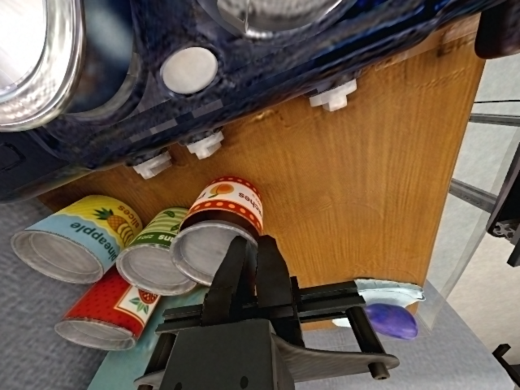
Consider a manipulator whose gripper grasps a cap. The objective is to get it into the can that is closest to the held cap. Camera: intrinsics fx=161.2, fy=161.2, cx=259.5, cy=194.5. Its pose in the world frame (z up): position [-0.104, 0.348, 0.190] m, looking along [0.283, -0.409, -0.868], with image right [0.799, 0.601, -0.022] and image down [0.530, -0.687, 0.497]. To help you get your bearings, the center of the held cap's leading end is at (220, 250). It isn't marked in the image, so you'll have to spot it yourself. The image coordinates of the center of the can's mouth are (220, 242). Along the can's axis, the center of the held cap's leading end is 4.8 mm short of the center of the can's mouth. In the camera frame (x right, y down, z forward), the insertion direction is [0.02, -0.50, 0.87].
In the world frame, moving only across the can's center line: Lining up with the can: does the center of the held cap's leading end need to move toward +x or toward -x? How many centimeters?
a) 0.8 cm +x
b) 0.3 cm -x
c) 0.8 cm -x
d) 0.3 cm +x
b

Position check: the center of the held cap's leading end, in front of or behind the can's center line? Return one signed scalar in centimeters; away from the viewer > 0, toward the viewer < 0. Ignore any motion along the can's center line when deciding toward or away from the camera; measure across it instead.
0.4

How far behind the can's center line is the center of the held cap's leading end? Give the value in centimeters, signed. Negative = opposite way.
0.4

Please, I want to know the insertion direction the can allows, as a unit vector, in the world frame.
[0.00, 0.00, -1.00]

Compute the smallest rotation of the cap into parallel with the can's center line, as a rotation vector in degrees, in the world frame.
[0, 0, 0]

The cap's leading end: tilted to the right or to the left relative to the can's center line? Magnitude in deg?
left, 0.4°

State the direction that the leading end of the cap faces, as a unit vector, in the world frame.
[0.00, -0.01, -1.00]
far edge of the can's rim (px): (213, 267)
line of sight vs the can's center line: 48.0°
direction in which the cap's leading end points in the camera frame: [0.01, -0.49, 0.87]
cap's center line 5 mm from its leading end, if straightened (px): (218, 256)
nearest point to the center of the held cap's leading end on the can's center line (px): (219, 247)
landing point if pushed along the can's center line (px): (221, 246)
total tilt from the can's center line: 0.5°
